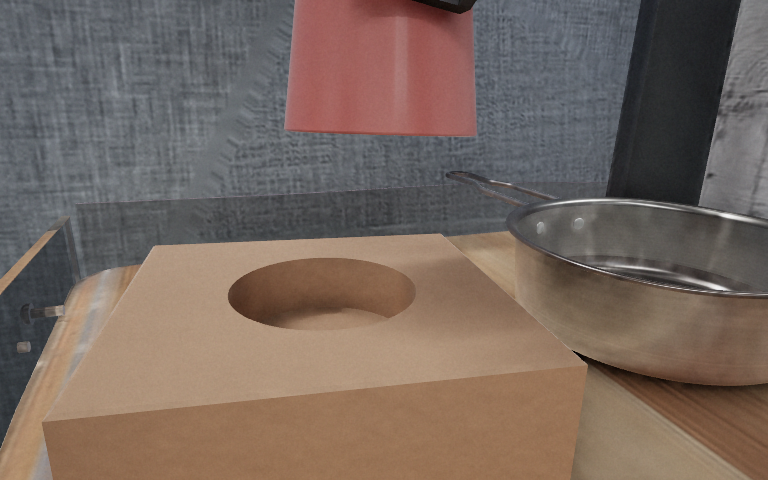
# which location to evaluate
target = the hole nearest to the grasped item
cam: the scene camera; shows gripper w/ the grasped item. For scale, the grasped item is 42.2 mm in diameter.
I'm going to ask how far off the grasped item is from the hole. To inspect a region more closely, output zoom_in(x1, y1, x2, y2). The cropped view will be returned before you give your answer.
zoom_in(90, 0, 560, 470)
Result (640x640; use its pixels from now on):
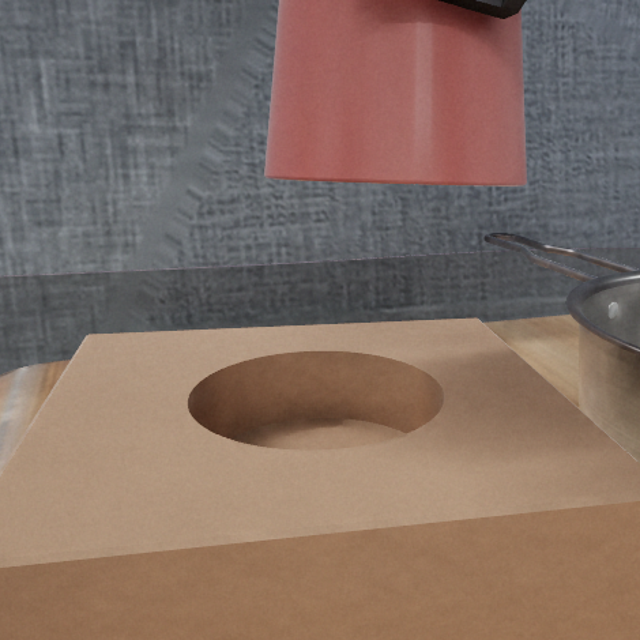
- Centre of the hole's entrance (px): (318,392)
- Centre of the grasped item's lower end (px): (395,181)
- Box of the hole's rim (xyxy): [188, 351, 444, 449]
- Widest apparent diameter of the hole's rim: 257 px
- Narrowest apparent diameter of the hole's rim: 99 px
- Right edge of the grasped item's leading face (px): (523,185)
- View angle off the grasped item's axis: 89 degrees
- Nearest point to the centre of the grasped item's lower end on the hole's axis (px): (315,183)
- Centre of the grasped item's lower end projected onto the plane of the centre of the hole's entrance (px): (391,381)

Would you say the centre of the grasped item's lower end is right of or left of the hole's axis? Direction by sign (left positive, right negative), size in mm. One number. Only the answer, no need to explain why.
-12.7

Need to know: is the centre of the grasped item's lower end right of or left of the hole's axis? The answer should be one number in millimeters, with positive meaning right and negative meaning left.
12.7

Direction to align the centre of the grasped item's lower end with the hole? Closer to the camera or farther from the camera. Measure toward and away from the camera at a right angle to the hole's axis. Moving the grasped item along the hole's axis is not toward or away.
Closer

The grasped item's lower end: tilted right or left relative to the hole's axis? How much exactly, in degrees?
Left, 1 degree

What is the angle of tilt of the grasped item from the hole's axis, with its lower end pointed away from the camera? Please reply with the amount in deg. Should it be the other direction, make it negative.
-5

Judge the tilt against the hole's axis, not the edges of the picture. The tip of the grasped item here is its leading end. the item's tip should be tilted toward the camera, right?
no
